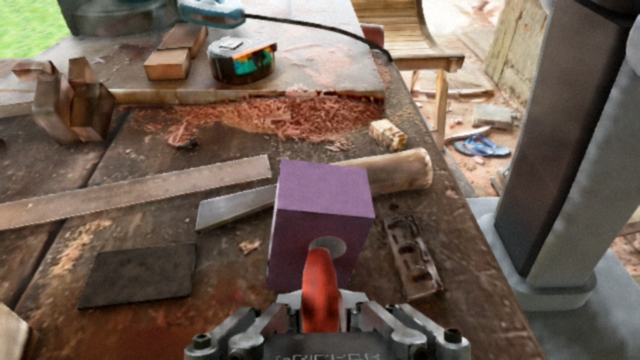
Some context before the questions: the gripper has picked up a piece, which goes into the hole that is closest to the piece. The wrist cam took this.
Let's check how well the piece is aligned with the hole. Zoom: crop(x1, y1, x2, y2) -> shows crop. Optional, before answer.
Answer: crop(250, 200, 410, 360)
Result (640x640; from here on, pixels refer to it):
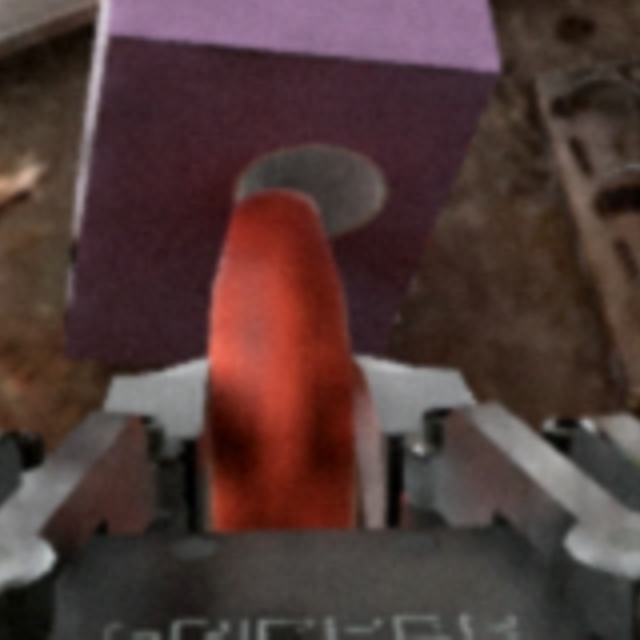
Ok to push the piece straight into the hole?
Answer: No. Swing the piece's back end 7° nearer to the camera, pivoting on its leading end. Move the piece 5.9 mm to the right. Then slide it straight in.
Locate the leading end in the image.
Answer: (275, 209)
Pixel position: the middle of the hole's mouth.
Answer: (310, 194)
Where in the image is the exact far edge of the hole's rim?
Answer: (311, 237)
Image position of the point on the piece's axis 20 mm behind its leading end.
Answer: (278, 323)
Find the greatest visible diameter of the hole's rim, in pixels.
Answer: 147 px
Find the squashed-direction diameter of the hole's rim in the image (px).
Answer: 88 px
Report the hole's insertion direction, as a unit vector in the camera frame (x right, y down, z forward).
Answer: [-0.03, -0.68, 0.74]
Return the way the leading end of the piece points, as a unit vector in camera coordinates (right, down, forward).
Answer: [-0.03, -0.76, 0.65]
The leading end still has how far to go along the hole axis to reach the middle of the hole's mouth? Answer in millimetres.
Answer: 2.8 mm
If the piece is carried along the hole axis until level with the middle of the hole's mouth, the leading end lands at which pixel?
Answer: (274, 195)
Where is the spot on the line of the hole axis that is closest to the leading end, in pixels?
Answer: (310, 208)
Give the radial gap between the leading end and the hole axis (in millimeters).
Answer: 5.9 mm
